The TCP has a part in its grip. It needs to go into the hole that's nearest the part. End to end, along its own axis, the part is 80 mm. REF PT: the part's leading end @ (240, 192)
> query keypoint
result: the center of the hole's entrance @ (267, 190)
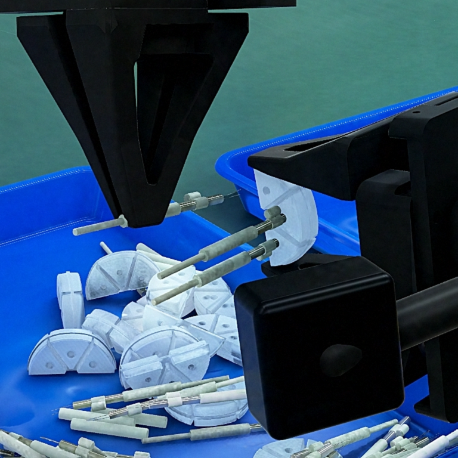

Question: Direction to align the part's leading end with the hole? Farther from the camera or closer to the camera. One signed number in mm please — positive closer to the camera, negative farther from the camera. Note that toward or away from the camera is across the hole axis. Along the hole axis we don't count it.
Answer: 13

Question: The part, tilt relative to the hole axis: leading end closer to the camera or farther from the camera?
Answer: Farther

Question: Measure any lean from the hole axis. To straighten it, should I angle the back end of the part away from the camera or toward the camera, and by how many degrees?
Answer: Away from the camera, 3 degrees

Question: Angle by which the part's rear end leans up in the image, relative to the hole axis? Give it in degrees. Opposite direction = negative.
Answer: 7

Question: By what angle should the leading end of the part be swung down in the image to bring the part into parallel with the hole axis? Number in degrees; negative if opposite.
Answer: -7

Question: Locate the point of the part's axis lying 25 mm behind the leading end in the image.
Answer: (192, 203)

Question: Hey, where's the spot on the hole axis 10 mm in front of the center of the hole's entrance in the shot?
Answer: (248, 198)

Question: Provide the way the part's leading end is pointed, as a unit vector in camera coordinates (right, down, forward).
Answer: [0.69, -0.18, 0.70]

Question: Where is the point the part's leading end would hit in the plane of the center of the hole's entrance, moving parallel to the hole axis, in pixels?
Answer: (240, 191)

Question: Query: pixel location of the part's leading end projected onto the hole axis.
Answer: (266, 191)

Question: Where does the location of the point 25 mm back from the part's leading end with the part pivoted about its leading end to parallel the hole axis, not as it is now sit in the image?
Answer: (193, 212)

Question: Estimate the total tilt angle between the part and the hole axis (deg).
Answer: 8
